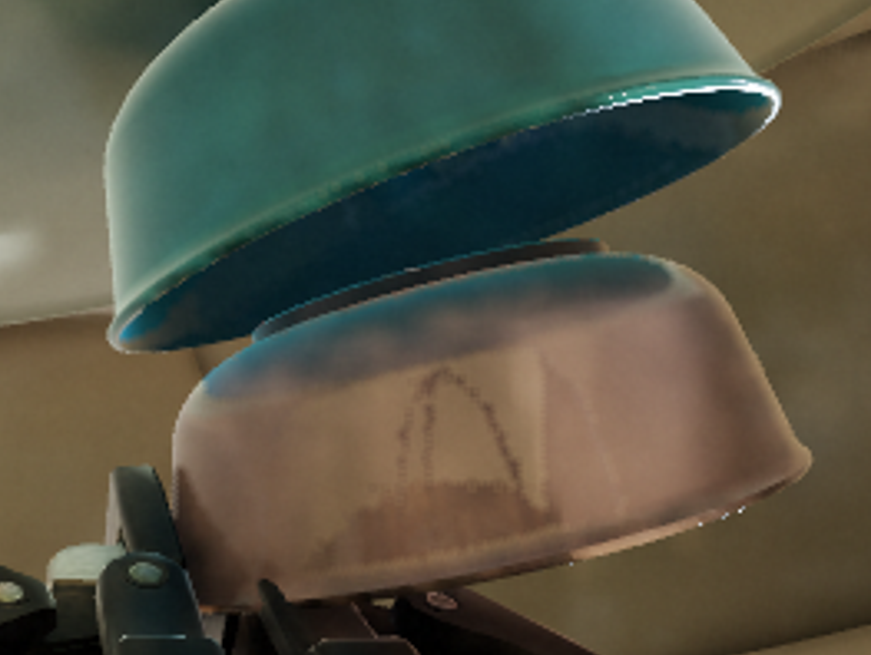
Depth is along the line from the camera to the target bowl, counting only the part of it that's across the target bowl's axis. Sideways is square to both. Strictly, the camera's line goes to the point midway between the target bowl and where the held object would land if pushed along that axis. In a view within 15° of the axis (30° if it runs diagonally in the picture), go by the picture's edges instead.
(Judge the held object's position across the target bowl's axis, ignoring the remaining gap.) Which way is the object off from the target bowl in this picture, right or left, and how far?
Left, 7 mm

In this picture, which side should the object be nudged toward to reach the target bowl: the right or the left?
It should be nudged toward the right.

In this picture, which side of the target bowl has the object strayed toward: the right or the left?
It has strayed toward the left.

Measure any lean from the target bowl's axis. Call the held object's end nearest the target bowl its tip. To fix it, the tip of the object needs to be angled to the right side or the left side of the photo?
It needs to be angled to the left side.

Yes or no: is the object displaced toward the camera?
No
